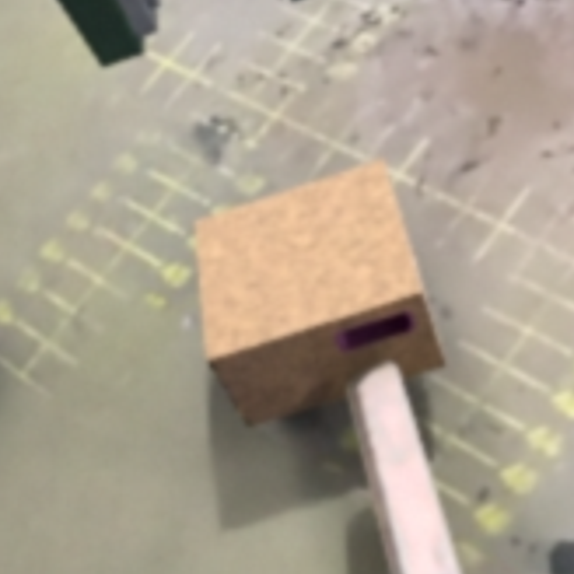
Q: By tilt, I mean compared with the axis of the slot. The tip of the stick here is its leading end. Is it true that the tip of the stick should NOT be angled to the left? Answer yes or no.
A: yes

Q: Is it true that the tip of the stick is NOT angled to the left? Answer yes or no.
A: no

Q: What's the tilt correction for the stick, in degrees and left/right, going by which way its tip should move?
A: 2° right

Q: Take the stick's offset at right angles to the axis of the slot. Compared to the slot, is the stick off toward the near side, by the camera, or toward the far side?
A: Toward the far side, 4.8 mm.

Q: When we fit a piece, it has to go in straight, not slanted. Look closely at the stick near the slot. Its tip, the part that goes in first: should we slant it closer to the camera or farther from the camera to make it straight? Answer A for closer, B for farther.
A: A

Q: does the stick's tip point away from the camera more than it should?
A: yes

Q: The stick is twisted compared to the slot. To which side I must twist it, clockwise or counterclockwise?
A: Clockwise

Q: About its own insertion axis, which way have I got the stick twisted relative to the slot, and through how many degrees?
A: Counterclockwise, through 14 degrees.

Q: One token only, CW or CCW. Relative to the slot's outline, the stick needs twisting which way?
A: CW

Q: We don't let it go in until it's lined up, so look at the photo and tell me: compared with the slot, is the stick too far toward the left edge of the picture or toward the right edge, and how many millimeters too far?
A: Toward the left edge, 2.8 mm

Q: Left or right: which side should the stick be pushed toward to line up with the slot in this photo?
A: right
